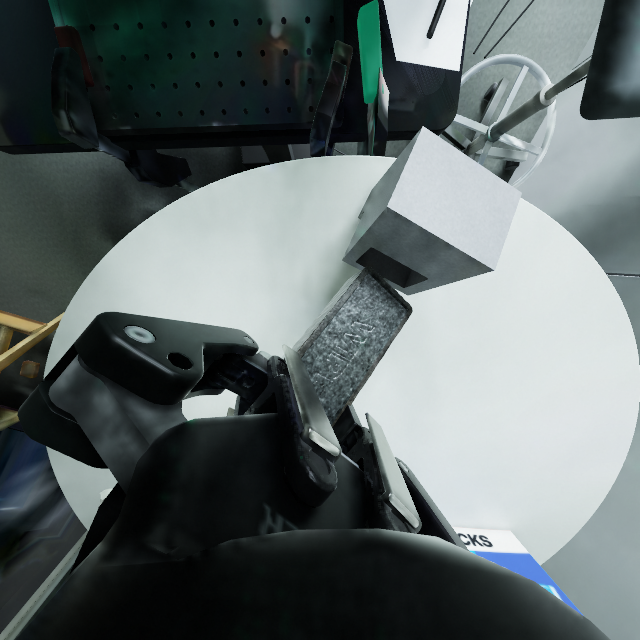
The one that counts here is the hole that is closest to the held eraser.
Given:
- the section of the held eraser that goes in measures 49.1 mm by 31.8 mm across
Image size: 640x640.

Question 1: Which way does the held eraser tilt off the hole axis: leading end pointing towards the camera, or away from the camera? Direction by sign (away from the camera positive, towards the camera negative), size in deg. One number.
11
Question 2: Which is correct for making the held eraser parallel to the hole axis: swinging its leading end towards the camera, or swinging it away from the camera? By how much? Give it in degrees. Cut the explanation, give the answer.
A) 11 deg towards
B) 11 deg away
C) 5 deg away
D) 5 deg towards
A
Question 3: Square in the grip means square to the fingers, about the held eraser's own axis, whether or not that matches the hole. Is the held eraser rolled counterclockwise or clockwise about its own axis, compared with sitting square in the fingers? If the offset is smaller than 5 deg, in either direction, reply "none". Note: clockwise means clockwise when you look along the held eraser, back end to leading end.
none
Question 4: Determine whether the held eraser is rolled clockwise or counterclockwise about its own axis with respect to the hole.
Clockwise
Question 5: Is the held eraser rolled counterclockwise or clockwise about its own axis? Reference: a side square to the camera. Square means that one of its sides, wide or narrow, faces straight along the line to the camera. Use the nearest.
Clockwise
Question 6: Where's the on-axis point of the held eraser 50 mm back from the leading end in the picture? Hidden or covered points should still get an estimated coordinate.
[344, 340]
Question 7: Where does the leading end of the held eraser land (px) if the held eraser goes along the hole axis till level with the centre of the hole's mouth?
[389, 269]
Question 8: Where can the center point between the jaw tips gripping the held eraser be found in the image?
[309, 384]
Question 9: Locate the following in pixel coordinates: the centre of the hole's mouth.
[389, 269]
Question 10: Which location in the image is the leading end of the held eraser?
[380, 291]
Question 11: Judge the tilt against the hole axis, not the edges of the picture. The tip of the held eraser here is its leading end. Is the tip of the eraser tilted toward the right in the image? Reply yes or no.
yes
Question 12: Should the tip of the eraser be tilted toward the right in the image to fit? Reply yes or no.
no
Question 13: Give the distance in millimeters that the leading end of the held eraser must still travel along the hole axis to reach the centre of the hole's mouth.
19.4 mm
